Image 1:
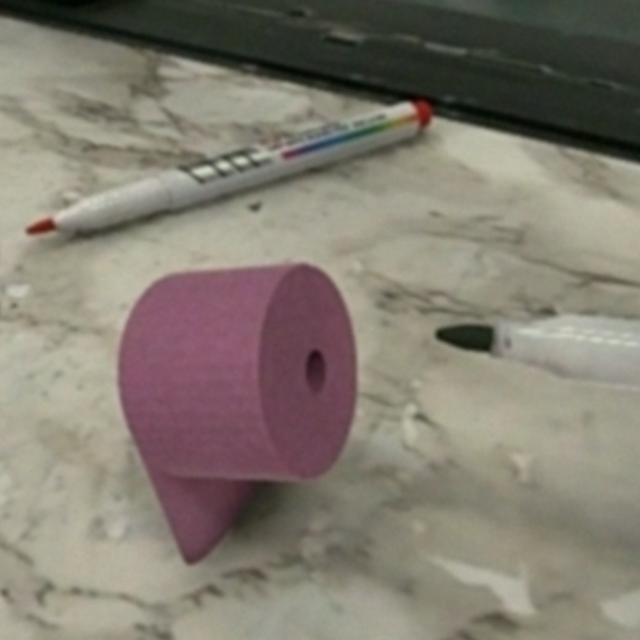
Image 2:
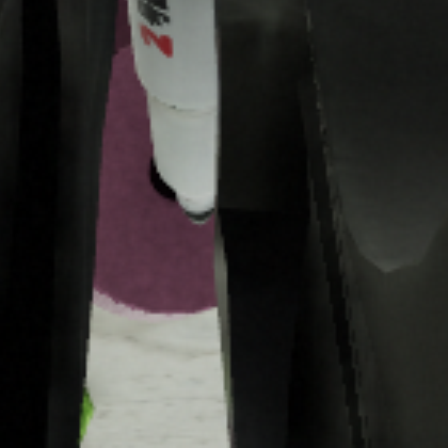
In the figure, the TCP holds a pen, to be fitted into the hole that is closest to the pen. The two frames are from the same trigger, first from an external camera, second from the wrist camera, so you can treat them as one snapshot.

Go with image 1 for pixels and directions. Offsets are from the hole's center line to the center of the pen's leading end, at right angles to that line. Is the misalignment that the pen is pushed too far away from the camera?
No
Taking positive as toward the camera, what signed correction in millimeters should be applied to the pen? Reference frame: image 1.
-4.8 mm
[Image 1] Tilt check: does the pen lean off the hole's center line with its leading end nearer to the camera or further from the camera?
Nearer
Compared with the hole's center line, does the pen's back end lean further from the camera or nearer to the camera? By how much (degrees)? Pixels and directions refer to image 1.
Further, 17.3°
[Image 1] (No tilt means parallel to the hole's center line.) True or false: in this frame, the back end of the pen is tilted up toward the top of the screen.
False
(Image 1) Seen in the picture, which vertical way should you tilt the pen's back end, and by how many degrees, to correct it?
Up, 7.5°
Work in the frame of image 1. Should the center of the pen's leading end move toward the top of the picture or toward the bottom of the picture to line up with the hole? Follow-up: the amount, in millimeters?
Down, 4.5 mm
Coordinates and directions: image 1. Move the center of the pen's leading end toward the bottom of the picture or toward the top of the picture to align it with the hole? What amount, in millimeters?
Down, 4.5 mm
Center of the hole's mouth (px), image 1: (316, 371)
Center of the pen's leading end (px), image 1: (434, 333)
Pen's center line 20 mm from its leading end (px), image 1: (599, 351)
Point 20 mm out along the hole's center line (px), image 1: (457, 369)
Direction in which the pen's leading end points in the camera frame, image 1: [-0.99, -0.11, 0.01]
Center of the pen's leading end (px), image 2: (200, 218)
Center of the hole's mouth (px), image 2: (176, 171)
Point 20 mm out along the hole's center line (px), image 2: (196, 150)
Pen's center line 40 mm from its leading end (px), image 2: (191, 37)
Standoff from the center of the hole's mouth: 18.4 mm
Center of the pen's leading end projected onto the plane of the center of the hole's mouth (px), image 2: (180, 233)
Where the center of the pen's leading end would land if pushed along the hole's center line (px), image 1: (298, 338)
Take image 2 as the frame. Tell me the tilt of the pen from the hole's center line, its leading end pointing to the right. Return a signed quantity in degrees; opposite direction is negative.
7.9
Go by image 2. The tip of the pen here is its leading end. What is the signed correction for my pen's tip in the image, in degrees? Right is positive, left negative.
-7.9°
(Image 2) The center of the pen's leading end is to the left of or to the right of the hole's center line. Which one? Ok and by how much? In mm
Right, 0.7 mm
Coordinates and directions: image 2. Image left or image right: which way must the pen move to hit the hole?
Image left
